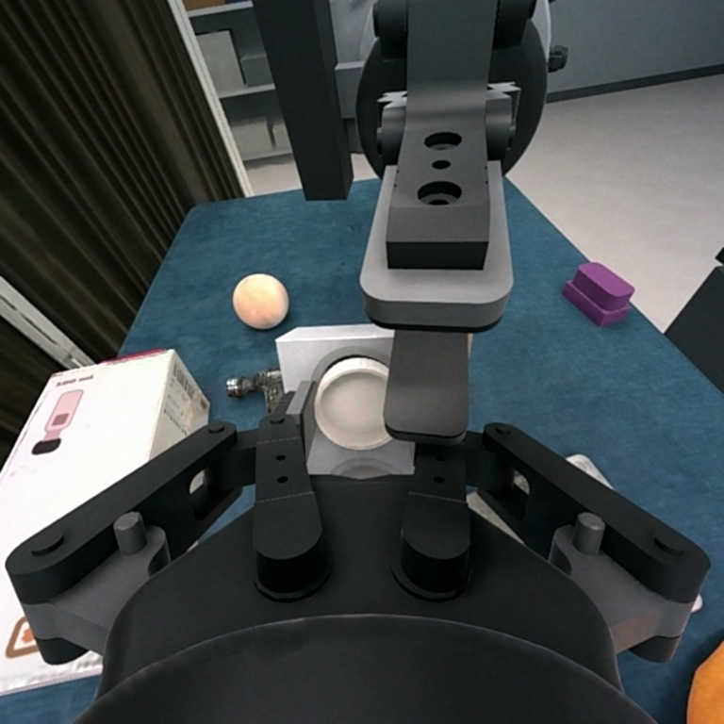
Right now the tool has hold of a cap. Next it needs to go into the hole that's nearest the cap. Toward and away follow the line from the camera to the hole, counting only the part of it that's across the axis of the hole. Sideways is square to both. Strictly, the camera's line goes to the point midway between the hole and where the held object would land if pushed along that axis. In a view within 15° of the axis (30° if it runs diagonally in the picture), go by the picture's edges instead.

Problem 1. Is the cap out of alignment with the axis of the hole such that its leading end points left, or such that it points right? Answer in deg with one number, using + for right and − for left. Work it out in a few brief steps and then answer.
Leading end at (360, 396)
10 mm back along its center line: (359, 405)
If it were straight, that would be at (355, 405)
The difference has a component of 4.0 px right
At about 2.17 px/mm, that's 4.0 / 2.17 = 1.8 mm
Its tail end leans asin(1.8 / 10) = 10° that way, so its leading end points left
Answer: -10

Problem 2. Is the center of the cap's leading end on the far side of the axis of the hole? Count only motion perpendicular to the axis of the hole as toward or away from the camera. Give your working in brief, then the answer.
Leading end at (360, 396), hole at (359, 396)
Gap along the axis ≈ 7.3 mm
Pushed straight in, it lands at (363, 390)
Its miss has a component of 6.8 px towards the camera
Scale that way ≈ 1.75 px/mm
Offset = 6.8 / 1.75 = 3.9 mm
Answer: no

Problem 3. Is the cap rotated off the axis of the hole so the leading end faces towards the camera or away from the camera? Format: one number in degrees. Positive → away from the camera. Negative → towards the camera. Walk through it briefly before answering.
Leading end at (360, 396)
10 mm back along its center line: (359, 405)
If it were straight, that would be at (355, 405)
The difference has a component of 1.9 px towards the camera
At about 1.91 px/mm, that's 1.9 / 1.91 = 1.0 mm
Its tail end leans asin(1.0 / 10) = 6° that way, so its leading end points away from the camera
Answer: +6

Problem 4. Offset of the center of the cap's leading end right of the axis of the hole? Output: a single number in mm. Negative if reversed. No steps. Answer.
+0.4

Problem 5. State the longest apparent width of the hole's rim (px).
87 px

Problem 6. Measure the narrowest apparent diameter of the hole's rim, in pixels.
77 px

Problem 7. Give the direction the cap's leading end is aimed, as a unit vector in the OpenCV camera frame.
[0.01, -0.32, 0.95]
